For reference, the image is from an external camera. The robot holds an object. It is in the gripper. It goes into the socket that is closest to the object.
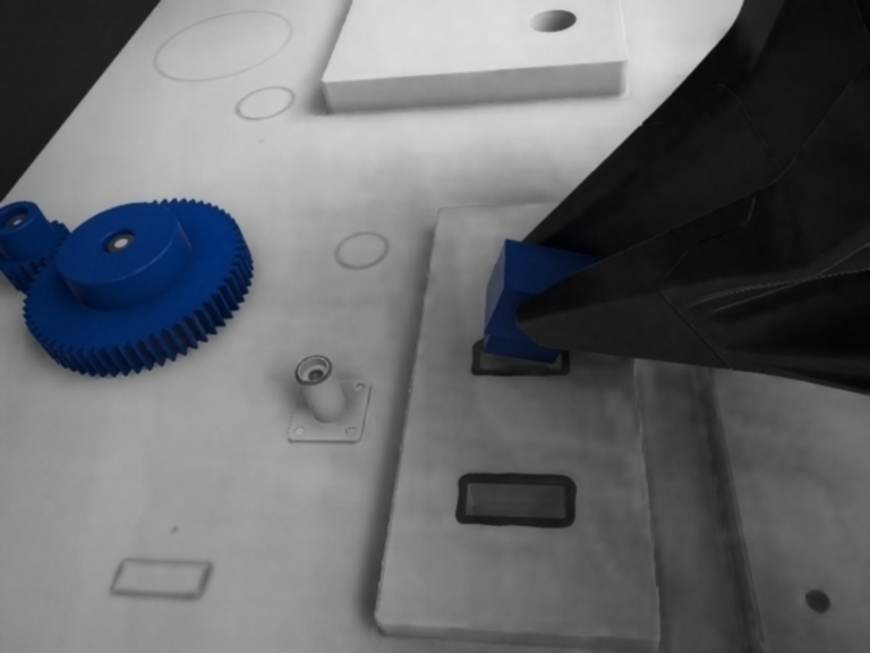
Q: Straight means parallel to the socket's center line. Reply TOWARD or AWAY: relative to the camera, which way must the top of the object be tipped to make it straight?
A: AWAY

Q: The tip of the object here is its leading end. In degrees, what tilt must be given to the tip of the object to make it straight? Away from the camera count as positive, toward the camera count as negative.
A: -8°

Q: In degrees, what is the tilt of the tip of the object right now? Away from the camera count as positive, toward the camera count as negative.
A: +8°

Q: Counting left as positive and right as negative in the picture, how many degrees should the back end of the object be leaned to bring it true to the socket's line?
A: 18°

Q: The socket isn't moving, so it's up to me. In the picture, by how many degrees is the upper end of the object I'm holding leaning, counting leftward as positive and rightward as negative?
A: -18°

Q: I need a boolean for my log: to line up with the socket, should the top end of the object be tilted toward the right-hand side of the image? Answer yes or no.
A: no
